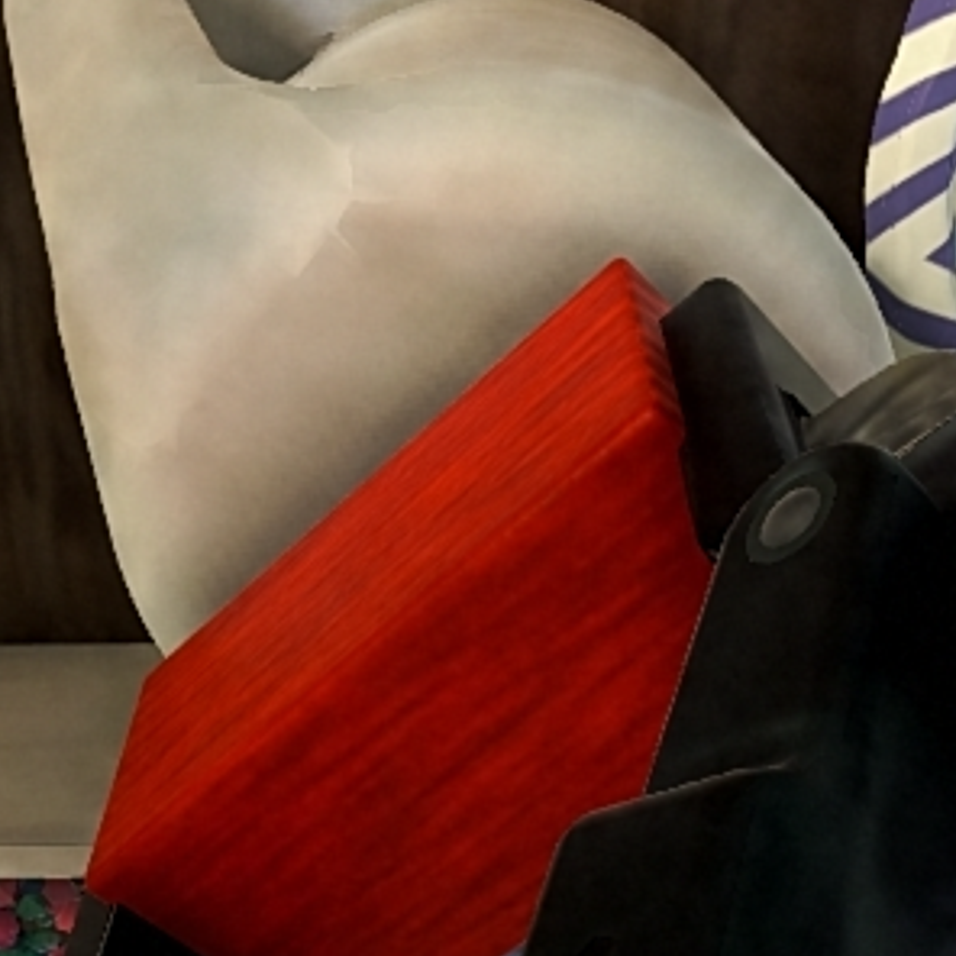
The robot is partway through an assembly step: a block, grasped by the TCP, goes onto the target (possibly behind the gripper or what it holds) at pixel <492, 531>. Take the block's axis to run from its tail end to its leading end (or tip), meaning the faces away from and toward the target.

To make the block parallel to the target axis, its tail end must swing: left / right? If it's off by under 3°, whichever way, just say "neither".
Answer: neither
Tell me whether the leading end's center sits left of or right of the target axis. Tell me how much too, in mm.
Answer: left, 1 mm
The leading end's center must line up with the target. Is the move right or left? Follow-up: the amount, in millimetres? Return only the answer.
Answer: right, 1 mm
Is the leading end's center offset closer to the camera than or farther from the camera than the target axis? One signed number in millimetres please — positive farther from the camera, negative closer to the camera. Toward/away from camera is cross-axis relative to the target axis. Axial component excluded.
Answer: 3
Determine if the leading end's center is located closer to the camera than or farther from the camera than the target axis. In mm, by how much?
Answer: farther, 3 mm
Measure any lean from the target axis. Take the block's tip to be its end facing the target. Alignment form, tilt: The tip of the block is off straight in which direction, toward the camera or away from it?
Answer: The tip is off straight by 7° toward the camera.
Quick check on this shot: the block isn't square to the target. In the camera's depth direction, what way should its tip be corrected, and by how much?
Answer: Away from the camera, 7°
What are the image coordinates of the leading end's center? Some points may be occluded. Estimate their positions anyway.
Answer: (480, 582)
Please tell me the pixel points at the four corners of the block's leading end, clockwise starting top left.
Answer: (140, 677), (621, 247), (841, 481), (368, 848)
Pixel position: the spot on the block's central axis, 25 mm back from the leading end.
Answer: (482, 748)
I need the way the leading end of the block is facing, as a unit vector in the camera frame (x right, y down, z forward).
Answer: [-0.03, -0.53, 0.84]
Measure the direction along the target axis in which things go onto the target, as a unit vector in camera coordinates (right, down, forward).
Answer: [-0.03, -0.43, 0.90]
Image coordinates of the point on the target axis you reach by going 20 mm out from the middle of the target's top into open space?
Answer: (493, 626)
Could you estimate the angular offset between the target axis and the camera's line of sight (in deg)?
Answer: 23°
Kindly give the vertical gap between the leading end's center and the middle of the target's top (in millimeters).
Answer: 5 mm
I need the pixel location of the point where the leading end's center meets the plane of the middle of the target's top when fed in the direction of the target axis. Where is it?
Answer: (481, 560)
